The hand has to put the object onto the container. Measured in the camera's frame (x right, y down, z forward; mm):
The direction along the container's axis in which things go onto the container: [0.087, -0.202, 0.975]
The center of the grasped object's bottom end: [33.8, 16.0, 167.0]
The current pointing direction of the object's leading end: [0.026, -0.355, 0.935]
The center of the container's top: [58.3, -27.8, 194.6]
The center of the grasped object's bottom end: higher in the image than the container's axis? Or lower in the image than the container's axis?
Lower
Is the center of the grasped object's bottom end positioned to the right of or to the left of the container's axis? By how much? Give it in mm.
Left, 21 mm
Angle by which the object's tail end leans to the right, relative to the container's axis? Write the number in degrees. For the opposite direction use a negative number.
3.5
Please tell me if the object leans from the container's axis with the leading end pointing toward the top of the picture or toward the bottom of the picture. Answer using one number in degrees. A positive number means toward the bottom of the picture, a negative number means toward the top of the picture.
-9.1
